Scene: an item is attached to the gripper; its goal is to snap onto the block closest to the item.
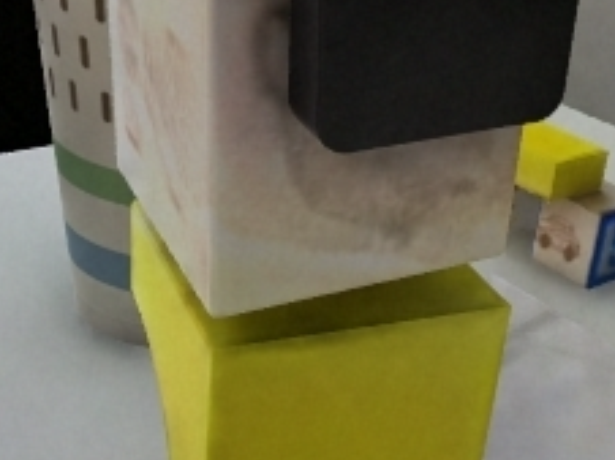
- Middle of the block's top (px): (316, 251)
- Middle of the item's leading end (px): (305, 211)
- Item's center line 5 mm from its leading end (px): (307, 165)
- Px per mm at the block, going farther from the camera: 4.6
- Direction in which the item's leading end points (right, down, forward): [-0.12, 0.86, 0.49]
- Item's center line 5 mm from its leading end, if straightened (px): (310, 164)

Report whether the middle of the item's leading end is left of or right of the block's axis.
Left

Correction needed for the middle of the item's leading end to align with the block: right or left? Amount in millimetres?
1.3 mm right

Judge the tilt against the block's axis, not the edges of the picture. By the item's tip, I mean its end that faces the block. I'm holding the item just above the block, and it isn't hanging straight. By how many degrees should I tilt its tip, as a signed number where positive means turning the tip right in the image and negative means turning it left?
-2.4°

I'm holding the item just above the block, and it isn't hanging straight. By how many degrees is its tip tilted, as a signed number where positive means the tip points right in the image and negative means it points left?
2.4°

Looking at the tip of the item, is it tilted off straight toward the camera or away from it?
Away

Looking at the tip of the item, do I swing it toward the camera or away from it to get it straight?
Toward

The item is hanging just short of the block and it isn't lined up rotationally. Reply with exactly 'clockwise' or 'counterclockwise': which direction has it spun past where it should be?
counterclockwise

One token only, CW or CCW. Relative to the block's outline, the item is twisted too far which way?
CCW

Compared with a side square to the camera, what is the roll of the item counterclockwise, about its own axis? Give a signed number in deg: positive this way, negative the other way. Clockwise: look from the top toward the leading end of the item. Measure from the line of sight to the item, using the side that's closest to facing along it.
24.4
